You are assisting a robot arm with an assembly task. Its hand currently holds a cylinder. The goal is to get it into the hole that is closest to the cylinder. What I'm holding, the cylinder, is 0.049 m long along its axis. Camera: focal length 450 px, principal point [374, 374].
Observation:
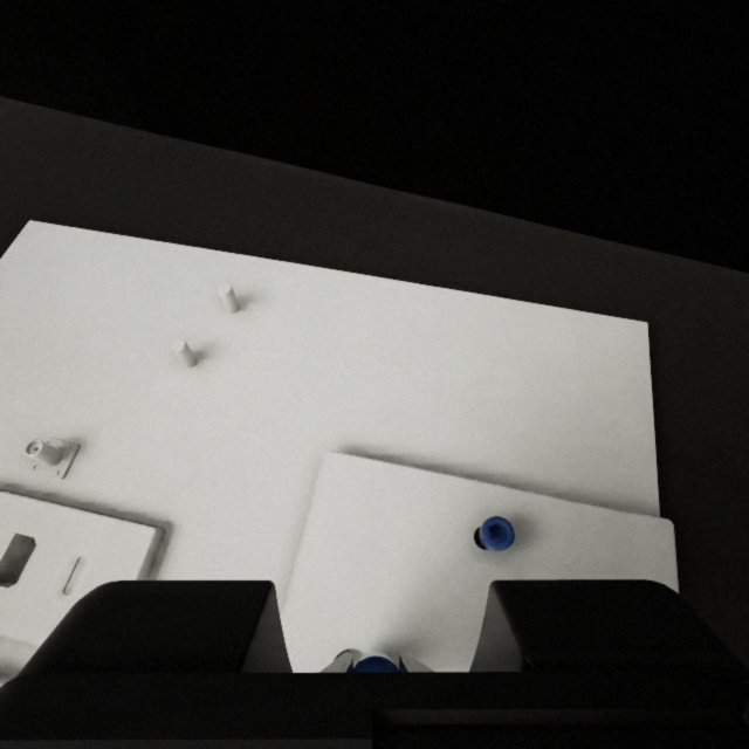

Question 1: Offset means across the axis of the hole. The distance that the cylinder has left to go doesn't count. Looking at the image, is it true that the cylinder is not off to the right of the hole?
No
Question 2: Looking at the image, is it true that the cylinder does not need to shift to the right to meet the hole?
Yes
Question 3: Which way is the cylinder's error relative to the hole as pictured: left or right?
Right
